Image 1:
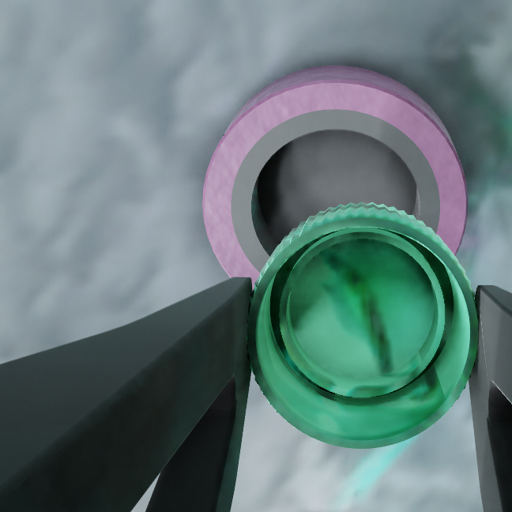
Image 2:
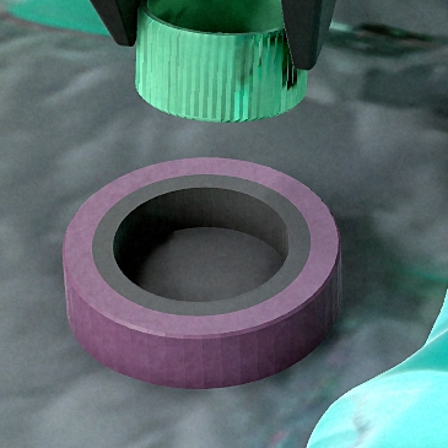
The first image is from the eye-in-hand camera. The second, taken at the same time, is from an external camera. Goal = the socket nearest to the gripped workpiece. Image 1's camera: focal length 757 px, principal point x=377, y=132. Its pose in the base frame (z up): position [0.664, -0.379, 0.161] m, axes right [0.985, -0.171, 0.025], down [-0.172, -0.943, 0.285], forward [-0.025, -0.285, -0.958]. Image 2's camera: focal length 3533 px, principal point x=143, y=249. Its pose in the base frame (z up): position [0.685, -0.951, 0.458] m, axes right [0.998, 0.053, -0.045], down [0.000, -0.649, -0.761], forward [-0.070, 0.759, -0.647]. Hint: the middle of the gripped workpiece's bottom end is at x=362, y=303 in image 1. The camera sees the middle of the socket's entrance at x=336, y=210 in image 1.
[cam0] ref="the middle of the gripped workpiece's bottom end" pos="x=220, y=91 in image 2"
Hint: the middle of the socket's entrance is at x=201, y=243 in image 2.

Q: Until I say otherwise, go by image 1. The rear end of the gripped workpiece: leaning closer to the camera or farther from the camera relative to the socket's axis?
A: closer
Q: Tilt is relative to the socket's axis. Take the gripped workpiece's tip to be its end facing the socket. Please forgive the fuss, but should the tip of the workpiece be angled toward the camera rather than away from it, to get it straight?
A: Yes
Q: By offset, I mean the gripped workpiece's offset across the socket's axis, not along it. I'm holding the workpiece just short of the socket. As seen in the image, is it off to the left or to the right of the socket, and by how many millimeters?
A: To the right, 5 mm
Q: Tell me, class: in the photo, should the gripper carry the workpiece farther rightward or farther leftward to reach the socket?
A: It should carry it farther leftward.
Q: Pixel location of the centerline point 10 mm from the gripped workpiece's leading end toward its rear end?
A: x=362, y=320
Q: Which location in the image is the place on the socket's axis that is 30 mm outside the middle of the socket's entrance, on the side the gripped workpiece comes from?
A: x=331, y=280
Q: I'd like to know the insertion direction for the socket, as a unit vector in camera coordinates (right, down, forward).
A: [-0.03, -0.29, 0.96]
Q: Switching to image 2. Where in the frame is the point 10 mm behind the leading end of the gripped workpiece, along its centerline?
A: x=222, y=41
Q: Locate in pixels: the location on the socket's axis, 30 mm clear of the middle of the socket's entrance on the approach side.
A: x=195, y=120
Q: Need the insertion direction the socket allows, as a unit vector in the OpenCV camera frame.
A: [0.05, 0.76, 0.65]
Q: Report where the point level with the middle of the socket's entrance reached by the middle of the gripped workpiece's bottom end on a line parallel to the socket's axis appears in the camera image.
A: x=226, y=246
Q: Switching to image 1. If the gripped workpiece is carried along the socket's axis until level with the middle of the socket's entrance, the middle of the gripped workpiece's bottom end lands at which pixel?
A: x=360, y=210
